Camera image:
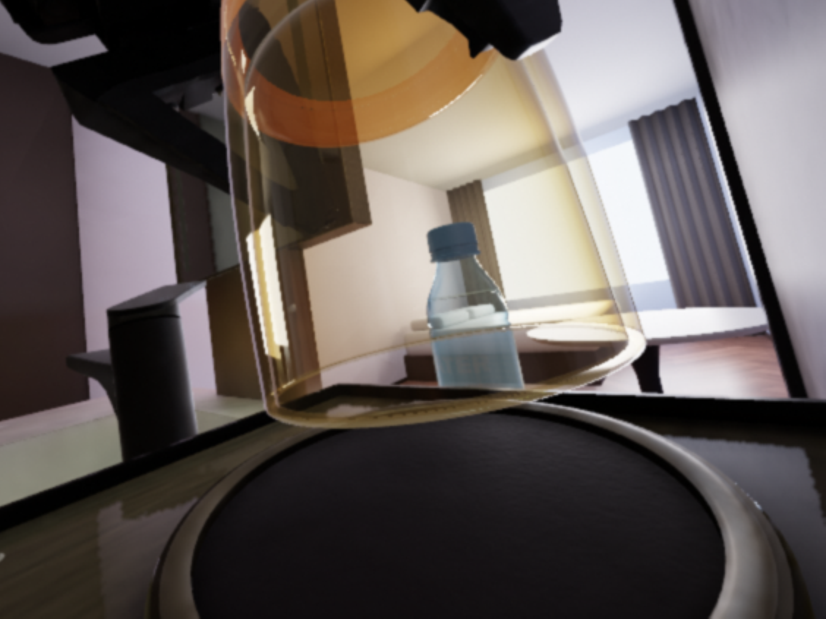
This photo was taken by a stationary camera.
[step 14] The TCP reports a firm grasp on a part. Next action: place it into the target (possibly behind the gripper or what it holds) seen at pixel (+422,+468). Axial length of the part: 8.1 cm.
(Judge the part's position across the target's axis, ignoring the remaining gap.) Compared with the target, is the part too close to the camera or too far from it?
Too far
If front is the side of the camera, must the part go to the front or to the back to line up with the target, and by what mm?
To the front, 5 mm.
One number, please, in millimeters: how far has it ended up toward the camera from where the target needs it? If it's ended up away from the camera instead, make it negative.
-5 mm
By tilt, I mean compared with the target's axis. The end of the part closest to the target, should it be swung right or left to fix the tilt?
It should be swung left.
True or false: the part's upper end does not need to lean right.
false
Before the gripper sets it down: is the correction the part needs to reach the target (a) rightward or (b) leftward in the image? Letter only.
b
